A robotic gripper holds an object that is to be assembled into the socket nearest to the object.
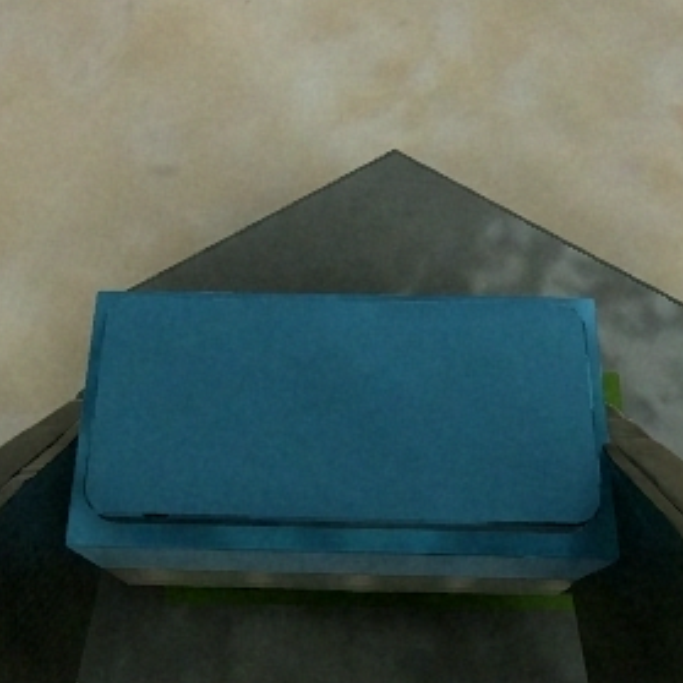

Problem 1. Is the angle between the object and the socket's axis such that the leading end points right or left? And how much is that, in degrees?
0°

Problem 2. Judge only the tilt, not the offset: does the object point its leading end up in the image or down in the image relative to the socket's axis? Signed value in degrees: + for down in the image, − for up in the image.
+7

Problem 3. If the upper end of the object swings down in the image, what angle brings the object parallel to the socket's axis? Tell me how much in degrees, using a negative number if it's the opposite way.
+7

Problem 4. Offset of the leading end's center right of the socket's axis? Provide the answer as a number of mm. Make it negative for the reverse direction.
-9.2

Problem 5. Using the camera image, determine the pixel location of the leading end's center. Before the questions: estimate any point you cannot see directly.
(341, 481)

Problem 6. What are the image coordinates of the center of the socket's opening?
(398, 484)

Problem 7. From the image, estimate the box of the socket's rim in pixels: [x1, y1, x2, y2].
[192, 380, 610, 596]

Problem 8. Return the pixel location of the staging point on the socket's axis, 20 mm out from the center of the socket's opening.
(407, 472)

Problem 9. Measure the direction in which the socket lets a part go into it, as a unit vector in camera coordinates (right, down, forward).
[0.02, 0.33, 0.94]

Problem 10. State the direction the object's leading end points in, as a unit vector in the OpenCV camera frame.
[0.03, 0.44, 0.90]

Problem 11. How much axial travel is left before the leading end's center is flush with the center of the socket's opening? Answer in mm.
Unclear from nearly end-on: probably 0 to 10 mm. A side view would settle it.

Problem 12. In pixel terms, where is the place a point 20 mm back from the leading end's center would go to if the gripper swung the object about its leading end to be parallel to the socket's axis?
(342, 469)

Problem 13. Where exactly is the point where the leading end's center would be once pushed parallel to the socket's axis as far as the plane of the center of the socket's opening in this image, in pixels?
(341, 484)
